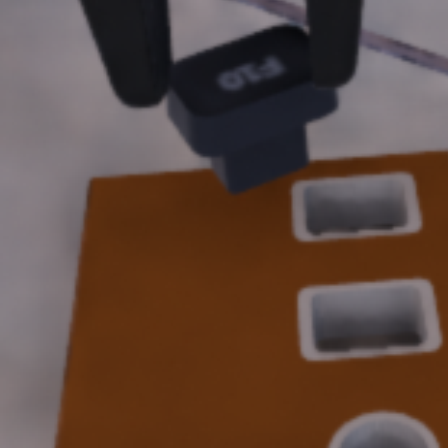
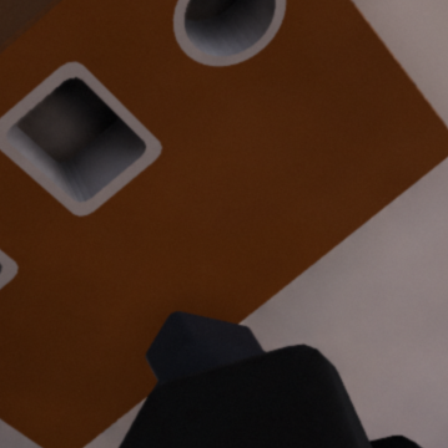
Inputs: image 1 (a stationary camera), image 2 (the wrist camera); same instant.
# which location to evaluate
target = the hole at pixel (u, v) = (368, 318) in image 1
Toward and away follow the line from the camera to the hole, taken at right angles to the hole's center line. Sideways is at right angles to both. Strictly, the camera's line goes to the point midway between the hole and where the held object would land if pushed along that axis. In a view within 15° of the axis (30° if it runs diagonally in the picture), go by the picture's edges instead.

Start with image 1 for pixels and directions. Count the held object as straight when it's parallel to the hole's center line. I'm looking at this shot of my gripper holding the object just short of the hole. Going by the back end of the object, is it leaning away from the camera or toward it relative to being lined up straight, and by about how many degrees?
Toward the camera, 2°
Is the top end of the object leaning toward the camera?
Yes
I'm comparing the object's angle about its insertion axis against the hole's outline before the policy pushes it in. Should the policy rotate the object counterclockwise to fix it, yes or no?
No.
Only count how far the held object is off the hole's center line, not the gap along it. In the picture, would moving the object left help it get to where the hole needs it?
No
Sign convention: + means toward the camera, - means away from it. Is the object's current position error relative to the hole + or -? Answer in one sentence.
The error is -.
